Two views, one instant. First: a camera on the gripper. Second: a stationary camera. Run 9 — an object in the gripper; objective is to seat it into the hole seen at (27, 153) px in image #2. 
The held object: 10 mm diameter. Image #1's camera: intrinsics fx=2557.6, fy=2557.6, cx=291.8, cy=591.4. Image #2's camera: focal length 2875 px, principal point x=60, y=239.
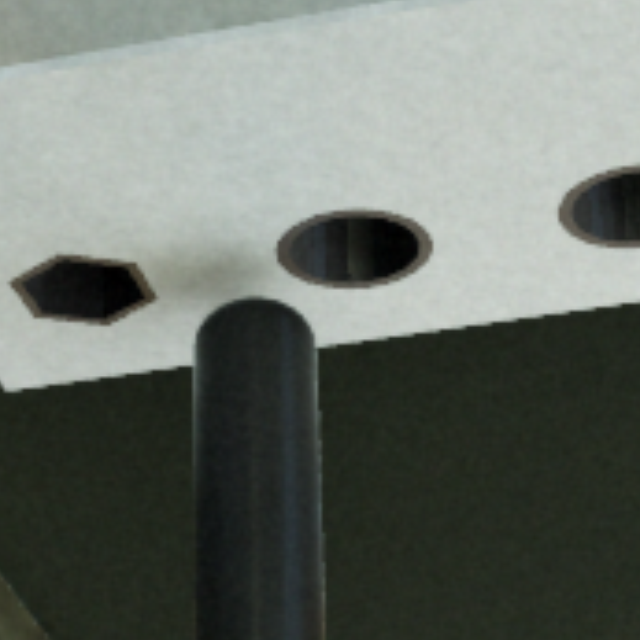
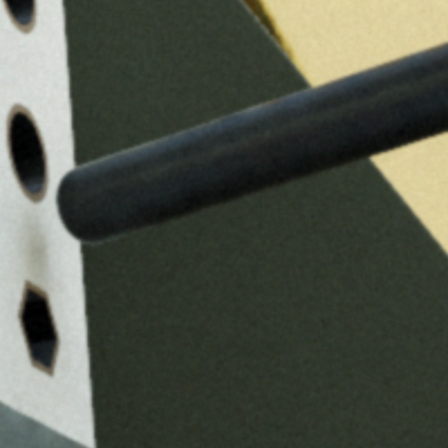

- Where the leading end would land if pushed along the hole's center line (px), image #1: x=253, y=268
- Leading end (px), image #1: x=254, y=320
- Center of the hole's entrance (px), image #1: x=354, y=250

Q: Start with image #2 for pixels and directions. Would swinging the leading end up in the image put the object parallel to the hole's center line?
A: Yes

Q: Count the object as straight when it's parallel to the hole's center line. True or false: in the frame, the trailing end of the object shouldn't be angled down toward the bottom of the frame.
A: False
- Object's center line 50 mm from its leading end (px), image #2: x=425, y=94
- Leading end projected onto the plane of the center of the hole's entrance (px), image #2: x=33, y=219
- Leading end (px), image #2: x=69, y=211
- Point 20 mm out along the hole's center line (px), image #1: x=363, y=471

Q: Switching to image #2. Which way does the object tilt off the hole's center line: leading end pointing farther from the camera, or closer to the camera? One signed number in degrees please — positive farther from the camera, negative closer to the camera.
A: 8

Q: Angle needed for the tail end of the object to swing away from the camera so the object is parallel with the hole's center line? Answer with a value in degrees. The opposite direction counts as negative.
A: 8
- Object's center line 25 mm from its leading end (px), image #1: x=258, y=576

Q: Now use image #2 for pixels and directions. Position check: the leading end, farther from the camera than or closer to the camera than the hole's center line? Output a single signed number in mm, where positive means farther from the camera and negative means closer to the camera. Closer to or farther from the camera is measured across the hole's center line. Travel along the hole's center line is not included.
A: -2.7

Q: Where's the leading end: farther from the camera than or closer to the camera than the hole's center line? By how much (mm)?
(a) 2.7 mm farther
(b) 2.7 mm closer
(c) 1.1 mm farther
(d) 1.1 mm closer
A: b
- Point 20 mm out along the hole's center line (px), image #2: x=174, y=120

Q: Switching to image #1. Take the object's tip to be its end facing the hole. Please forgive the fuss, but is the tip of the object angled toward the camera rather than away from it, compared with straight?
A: No

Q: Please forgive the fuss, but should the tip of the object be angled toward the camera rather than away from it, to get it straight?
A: Yes
